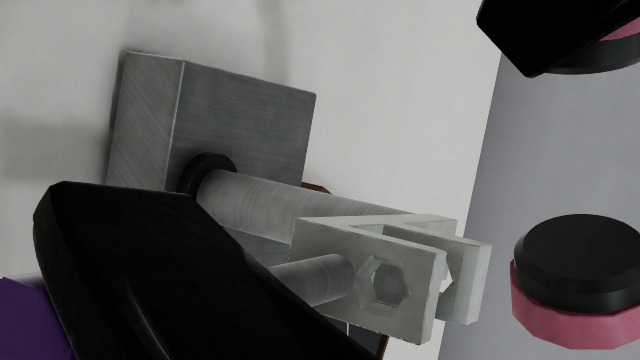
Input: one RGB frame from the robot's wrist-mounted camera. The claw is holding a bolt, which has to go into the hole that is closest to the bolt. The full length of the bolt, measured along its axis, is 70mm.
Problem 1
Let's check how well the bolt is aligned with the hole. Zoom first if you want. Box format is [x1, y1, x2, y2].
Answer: [260, 170, 450, 360]
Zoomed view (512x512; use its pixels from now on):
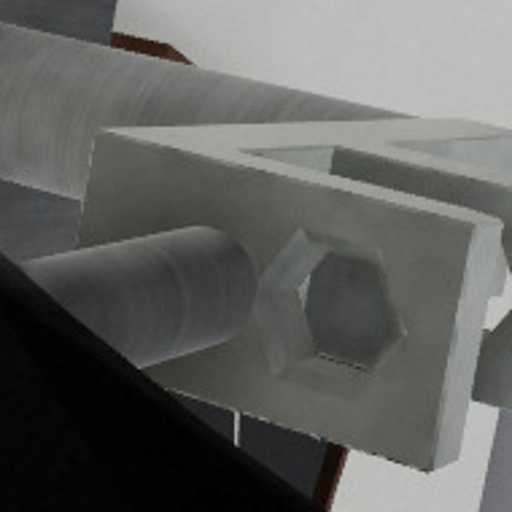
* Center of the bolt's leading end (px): (223, 280)
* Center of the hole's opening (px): (325, 313)
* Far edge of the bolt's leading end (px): (182, 288)
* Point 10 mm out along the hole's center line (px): (263, 327)
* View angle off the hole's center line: 25.9°
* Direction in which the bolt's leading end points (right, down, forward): [0.51, -0.02, 0.86]
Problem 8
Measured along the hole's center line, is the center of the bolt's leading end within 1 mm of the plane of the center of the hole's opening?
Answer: No
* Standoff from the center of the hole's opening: 10 mm
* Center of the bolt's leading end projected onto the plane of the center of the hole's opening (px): (291, 268)
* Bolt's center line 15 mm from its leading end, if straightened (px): (109, 300)
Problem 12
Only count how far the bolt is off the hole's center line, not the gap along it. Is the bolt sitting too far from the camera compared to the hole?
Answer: Yes
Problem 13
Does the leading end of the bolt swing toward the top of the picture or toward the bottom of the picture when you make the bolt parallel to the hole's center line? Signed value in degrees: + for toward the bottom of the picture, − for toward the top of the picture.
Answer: 2.3
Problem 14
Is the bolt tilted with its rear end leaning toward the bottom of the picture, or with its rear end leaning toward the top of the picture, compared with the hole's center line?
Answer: Down
